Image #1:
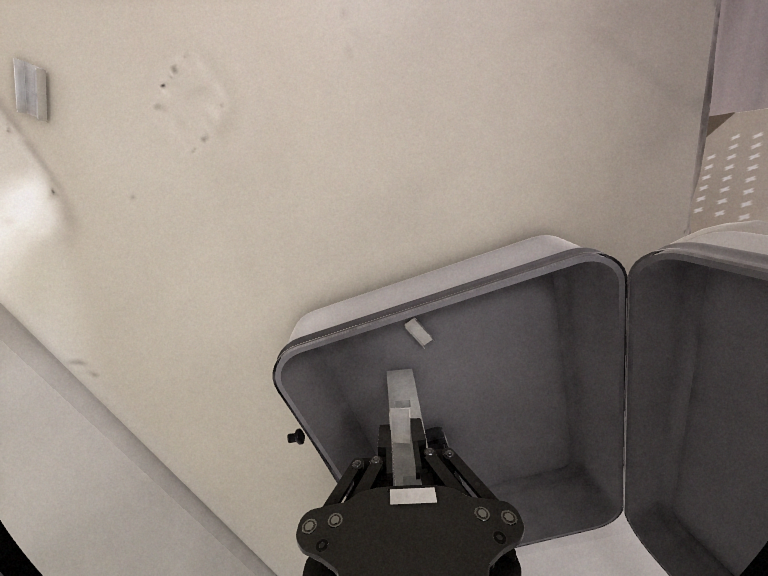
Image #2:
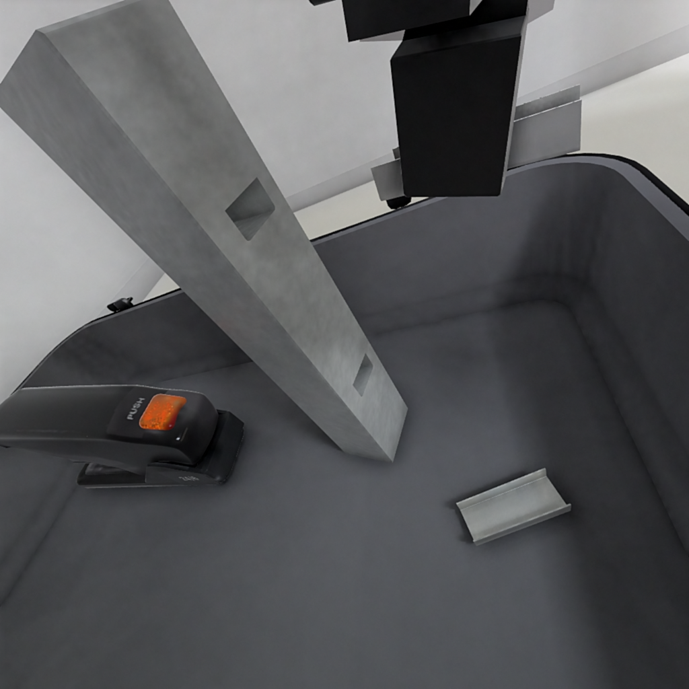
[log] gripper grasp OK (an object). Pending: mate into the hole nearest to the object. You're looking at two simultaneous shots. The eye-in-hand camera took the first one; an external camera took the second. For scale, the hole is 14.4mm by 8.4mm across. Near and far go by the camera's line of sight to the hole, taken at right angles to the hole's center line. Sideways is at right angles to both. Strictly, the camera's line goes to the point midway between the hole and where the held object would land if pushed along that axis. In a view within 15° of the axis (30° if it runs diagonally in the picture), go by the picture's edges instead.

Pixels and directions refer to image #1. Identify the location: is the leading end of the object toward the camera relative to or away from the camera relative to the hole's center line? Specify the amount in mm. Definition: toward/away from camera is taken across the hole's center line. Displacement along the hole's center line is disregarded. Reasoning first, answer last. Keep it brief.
Image #1: leading end at (401, 446), hole at (413, 481)
Image #2: leading end at (387, 174), hole at (252, 209)
Let g be the gap along the axis, d the offset away from image #1's camera, and s the offset to the right in image #1
s ≈ -6.2 mm
In image #1 it looks 19.2 mm out along the axis: 0.52 g + 0.86 d + 0.02 s = 19.2
In image #2 it looks 27.6 mm out along the axis: 0.72 g + 0.21 d - 0.67 s = 27.6
Solving: g = 31.6 mm, d = 3.4 mm
Answer: 3.4 mm away
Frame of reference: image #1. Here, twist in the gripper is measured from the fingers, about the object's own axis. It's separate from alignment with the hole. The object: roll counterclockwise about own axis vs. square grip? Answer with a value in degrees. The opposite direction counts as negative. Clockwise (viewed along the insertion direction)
-8
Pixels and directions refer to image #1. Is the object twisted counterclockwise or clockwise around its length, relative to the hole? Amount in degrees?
10° clockwise
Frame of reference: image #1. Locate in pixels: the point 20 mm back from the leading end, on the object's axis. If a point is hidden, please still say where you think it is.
(400, 425)
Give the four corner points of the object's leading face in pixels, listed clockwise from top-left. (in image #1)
(392, 441), (411, 443), (411, 452), (391, 450)
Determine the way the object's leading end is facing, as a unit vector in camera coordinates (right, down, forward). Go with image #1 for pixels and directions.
[0.06, 0.90, 0.43]
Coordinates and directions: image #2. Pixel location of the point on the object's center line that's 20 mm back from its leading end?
(494, 142)
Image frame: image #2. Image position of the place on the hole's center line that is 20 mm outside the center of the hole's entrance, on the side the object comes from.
(320, 188)
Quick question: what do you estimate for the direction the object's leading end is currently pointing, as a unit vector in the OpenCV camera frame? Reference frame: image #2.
[-0.83, -0.01, 0.55]
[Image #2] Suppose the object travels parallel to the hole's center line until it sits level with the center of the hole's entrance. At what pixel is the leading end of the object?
(272, 209)
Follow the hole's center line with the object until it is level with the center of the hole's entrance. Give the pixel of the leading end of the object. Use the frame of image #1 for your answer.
(403, 477)
